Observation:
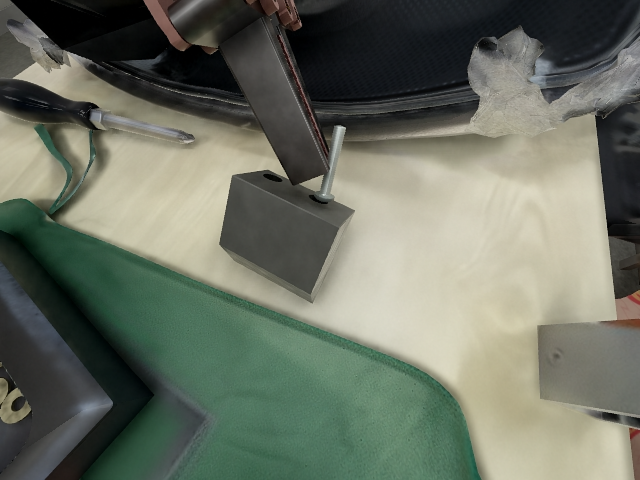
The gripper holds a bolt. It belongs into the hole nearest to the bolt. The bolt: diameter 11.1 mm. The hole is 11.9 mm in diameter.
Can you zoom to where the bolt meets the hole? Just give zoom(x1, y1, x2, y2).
zoom(280, 120, 390, 230)
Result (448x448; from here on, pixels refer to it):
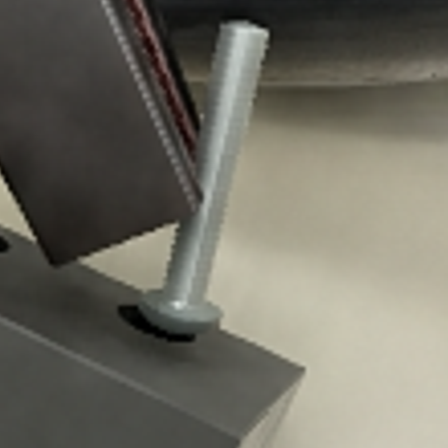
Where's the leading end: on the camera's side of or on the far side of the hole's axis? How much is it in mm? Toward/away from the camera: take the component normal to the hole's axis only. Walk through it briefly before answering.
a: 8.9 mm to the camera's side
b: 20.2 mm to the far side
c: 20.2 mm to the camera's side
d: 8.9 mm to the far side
Leading end at [176, 328], hole at [156, 322]
Gap along the axis ≈ 3.0 mm
Pushed straight in, it lands at [168, 348]
Its miss has a component of 20.0 px towards the camera
Scale that way ≈ 2.25 px/mm
Offset = 20.0 / 2.25 = 8.9 mm
So: a
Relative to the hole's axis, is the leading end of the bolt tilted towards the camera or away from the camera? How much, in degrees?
Away, 1 degree
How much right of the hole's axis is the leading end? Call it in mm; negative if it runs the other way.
2.8
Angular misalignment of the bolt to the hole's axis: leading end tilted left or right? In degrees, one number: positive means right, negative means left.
7
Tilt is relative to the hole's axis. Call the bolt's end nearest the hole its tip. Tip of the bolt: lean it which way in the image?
Left
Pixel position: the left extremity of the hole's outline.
[116, 307]
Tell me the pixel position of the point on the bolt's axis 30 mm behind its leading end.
[230, 93]
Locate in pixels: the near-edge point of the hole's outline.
[151, 335]
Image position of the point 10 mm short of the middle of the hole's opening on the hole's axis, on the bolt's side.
[180, 257]
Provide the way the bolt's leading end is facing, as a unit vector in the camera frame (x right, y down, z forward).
[-0.21, 0.86, 0.46]
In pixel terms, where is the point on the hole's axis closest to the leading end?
[163, 303]
